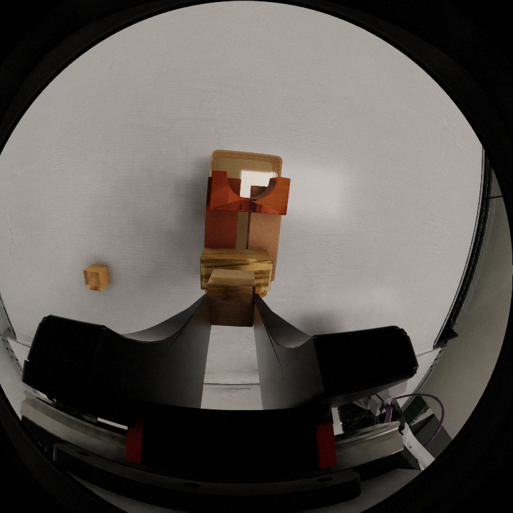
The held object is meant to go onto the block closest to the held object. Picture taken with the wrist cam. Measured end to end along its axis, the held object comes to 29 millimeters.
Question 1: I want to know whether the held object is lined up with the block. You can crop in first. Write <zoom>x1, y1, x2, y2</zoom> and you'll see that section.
<zoom>140, 190, 290, 340</zoom>
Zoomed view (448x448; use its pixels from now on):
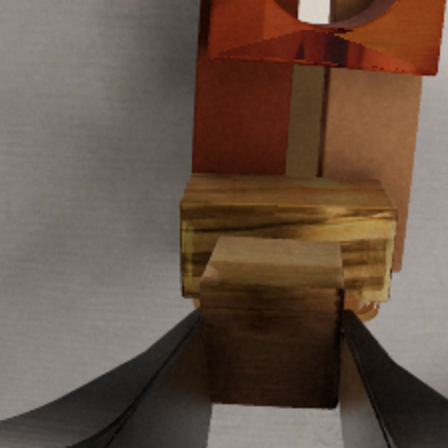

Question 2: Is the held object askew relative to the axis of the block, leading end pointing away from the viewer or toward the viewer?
Away

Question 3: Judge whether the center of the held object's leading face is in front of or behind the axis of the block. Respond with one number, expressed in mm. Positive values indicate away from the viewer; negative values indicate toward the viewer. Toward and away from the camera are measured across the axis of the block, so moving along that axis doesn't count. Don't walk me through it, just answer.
1.0

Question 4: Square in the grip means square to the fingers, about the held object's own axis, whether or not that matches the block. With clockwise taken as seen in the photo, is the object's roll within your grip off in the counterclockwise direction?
No

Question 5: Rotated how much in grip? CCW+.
-2°

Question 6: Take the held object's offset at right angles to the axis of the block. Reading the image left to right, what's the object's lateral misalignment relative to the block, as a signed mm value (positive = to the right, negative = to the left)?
-3.5 mm

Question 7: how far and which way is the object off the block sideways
3.5 mm left

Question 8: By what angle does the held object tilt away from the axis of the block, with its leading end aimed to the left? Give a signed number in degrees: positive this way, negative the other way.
-5

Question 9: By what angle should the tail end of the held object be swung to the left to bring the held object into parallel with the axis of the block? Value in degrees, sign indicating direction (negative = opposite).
-5

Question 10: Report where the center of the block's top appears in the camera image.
(288, 255)

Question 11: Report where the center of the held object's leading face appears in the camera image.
(277, 293)

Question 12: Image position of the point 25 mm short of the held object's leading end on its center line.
(271, 341)

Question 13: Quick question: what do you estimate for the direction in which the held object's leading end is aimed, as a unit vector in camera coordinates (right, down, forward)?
[-0.05, -0.26, 0.96]

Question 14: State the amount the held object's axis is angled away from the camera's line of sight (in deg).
24°

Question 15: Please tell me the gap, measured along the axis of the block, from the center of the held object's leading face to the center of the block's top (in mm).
21.3 mm

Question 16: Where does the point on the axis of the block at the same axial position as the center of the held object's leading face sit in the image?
(291, 289)

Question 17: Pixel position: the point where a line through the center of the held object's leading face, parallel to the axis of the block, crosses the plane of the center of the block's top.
(275, 259)

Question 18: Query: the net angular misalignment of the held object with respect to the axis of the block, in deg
6°
